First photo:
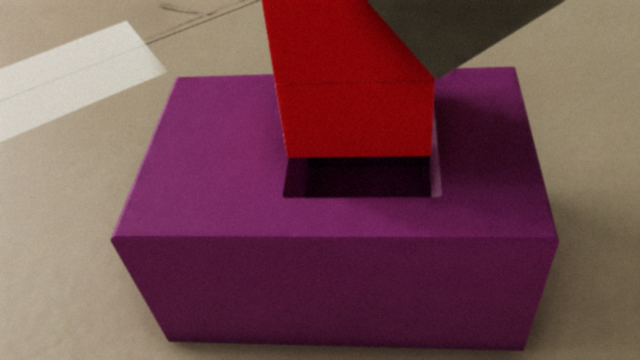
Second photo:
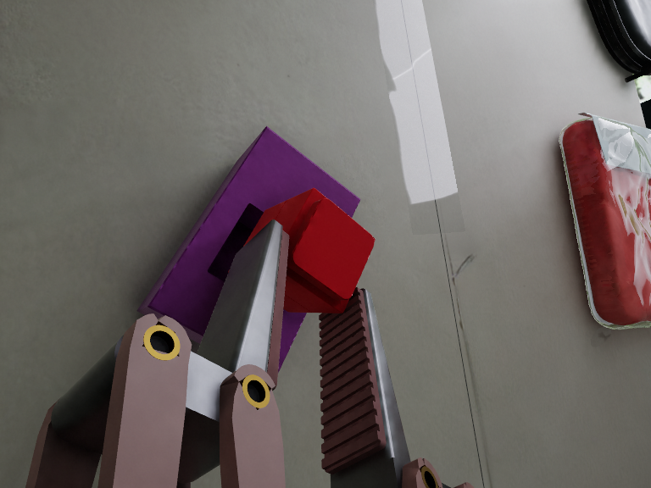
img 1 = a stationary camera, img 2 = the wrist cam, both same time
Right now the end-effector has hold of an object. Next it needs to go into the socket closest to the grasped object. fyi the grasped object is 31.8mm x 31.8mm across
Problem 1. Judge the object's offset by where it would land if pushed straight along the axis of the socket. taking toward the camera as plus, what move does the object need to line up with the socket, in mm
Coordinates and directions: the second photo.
+3.2 mm
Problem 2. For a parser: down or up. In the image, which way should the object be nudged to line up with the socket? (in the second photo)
up
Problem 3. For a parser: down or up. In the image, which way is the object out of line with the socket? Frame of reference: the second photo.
down
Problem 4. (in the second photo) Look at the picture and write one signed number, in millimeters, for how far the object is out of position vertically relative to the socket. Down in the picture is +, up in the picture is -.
+3.3 mm
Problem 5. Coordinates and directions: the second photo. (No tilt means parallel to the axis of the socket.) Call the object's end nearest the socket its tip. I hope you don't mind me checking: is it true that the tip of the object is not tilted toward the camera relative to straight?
No
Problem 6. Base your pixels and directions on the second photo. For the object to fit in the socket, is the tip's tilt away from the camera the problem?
No
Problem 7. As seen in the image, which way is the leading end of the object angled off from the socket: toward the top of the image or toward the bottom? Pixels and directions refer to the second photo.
top
